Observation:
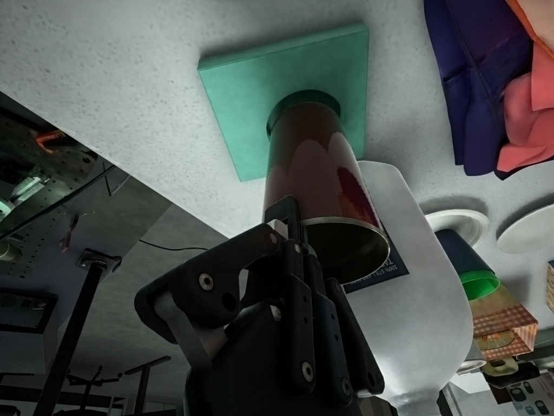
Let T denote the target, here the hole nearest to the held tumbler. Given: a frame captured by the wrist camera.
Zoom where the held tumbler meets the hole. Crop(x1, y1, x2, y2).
crop(150, 70, 430, 350)
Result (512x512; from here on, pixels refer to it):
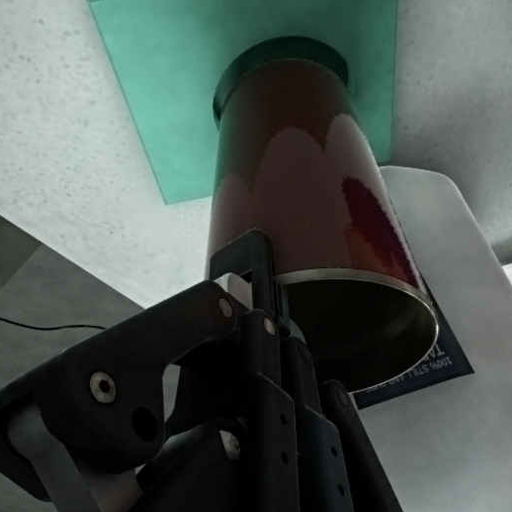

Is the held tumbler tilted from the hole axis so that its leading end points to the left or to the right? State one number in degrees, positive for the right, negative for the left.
4.8

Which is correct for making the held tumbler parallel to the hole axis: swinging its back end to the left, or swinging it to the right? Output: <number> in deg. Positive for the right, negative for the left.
4.8

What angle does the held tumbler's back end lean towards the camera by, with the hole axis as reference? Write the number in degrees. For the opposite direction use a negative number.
-1.5

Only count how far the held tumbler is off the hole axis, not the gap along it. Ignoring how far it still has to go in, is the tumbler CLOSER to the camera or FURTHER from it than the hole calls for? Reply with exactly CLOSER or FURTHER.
FURTHER
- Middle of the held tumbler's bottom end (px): (285, 115)
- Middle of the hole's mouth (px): (283, 105)
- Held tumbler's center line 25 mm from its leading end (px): (289, 145)
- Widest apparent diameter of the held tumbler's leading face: 129 px
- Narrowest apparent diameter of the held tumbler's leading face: 106 px
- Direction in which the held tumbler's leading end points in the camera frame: [-0.02, -0.77, 0.63]
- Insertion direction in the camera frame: [-0.09, -0.74, 0.67]
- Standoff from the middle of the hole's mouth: 5 mm
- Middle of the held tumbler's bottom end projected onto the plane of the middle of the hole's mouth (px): (283, 110)
